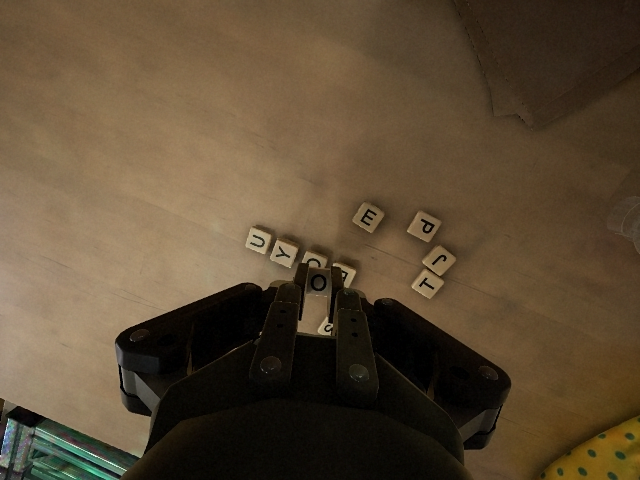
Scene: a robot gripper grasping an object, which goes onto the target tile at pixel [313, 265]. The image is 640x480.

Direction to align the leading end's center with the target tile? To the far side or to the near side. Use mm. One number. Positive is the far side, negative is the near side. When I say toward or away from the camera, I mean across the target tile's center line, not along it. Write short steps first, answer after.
Leading end at [318, 280], target tile at [313, 265]
Gap along the axis ≈ 31.0 mm
Pushed straight on, it lands at [322, 265]
Its miss has a component of 3.0 px to the near side
Scale that way ≈ 1.16 px/mm
Offset = 3.0 / 1.16 = 2.6 mm
=> 2.6

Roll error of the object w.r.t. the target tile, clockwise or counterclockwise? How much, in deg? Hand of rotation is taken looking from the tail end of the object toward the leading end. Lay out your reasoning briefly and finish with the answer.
Across its leading end, its midline runs from [305, 279] to [332, 282]
Matched to the target tile, that would run from [305, 275] to [331, 285]
So it's rolled about 16° counterclockwise
=> Counterclockwise, 16°

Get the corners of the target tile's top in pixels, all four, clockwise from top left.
[306, 250], [328, 259], [319, 279], [298, 270]
